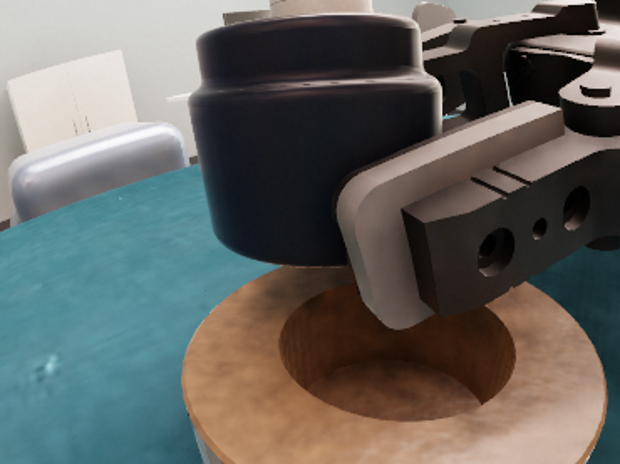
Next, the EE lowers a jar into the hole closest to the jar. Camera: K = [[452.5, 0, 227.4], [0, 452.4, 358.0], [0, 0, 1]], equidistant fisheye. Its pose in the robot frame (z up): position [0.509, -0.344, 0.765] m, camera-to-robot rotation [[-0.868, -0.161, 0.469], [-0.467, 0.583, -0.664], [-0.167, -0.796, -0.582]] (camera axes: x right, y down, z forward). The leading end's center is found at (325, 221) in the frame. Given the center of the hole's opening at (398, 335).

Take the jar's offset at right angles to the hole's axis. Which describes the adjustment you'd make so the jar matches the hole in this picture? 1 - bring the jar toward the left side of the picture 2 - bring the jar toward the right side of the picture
2
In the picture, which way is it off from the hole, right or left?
left
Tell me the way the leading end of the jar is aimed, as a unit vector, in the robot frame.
[0.03, -0.01, -1.00]
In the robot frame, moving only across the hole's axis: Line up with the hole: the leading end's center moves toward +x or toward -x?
-x
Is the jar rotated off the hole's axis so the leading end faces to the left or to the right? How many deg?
1° left
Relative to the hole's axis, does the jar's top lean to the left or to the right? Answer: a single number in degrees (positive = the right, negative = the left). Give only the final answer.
1
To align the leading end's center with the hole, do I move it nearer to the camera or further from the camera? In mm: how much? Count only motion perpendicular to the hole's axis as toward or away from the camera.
12 mm nearer
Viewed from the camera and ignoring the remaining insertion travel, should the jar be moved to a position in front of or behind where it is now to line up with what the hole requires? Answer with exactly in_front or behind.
in_front
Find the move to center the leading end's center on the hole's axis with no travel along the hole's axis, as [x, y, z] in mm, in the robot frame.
[-15.0, 9.0, 0.0]
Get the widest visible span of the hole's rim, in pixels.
238
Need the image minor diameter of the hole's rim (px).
142
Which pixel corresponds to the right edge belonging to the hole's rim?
(512, 336)
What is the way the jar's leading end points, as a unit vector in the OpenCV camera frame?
[0.15, 0.78, 0.60]
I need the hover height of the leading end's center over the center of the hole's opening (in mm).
16
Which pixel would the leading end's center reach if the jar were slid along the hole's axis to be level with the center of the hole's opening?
(330, 298)
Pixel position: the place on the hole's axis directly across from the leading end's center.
(401, 248)
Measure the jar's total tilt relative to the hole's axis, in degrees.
2
